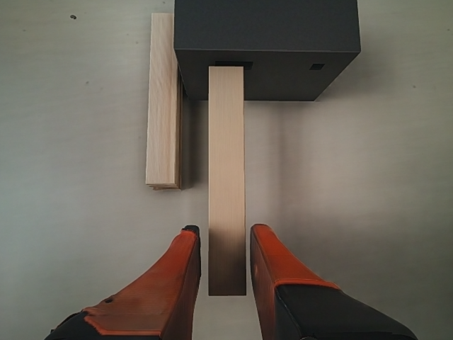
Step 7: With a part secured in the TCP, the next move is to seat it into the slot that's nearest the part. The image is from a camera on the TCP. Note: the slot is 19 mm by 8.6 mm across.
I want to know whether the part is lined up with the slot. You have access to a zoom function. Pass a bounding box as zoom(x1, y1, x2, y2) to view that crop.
zoom(160, 40, 320, 200)
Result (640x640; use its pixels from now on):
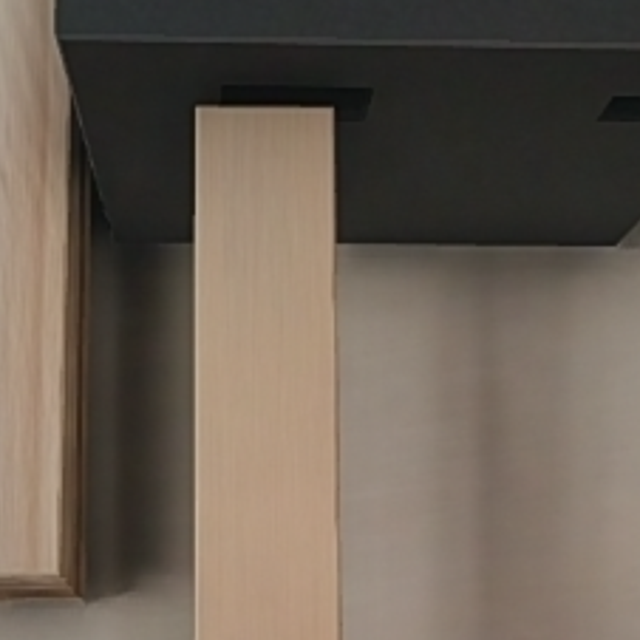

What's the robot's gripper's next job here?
Shift the part 3.8 mm right and 1.8 mm away from the camera. Then guide it straight in.

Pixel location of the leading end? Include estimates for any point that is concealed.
(264, 117)

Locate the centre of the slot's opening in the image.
(294, 104)

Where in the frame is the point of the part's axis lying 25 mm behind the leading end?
(265, 312)

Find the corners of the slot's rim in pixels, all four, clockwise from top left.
(219, 85), (374, 87), (365, 122), (219, 120)

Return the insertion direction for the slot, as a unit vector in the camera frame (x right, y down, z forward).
[-0.01, -0.99, 0.13]

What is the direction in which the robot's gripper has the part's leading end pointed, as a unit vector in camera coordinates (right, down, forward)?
[0.00, -0.99, 0.11]

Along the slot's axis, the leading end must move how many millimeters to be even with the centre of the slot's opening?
2.6 mm

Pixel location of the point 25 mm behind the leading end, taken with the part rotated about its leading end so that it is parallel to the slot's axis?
(265, 310)

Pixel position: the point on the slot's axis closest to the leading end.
(294, 123)

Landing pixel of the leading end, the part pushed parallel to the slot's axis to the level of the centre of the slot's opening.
(264, 97)
